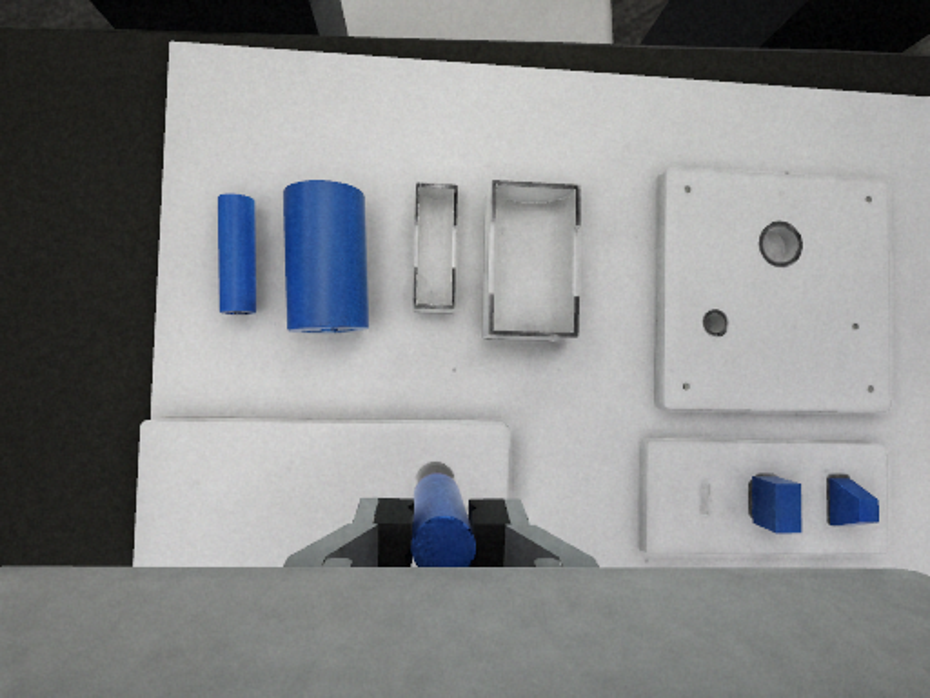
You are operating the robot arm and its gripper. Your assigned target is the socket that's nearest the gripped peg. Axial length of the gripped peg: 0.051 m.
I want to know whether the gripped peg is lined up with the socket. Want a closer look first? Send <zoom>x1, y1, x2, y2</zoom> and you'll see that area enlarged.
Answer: <zoom>340, 380, 530, 570</zoom>
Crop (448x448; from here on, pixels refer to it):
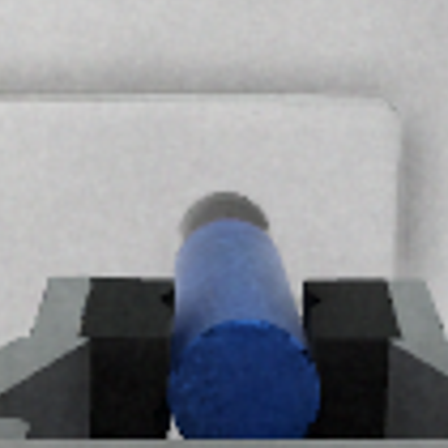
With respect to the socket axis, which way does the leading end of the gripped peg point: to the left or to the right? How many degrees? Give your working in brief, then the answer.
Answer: Leading end at (228, 272)
50 mm back along its center line: (243, 393)
If it were straight, that would be at (243, 386)
The difference has a component of 0.6 px to the left
At about 9.52 px/mm, that's 0.6 / 9.52 = 0.1 mm
Its tail end leans asin(0.1 / 50) = 0° that way
=> 0 deg
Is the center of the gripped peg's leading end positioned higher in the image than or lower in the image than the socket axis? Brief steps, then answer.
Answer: Leading end at (228, 272), socket at (224, 239)
Gap along the axis ≈ 41.1 mm
Pushed straight in, it lands at (221, 217)
Its miss has a component of 22.5 px toward the top of the picture
Scale that way ≈ 5.61 px/mm
Offset = 22.5 / 5.61 = 4.0 mm
=> Higher
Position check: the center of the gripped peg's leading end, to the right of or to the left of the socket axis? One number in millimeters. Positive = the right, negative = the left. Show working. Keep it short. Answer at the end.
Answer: Leading end at (228, 272), socket at (224, 239)
Gap along the axis ≈ 41.1 mm
Pushed straight in, it lands at (221, 217)
Its miss has a component of 3.1 px to the left
Scale that way ≈ 5.57 px/mm
Offset = 3.1 / 5.57 = 0.6 mm
=> -0.6
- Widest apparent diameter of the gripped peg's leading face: 111 px
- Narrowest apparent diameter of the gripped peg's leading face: 109 px
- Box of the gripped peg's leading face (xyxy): [173, 217, 283, 327]
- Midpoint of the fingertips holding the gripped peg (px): (237, 328)
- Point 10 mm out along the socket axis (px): (225, 252)
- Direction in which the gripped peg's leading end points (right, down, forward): [-0.09, 0.03, 1.00]
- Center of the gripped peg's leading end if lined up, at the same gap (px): (232, 299)
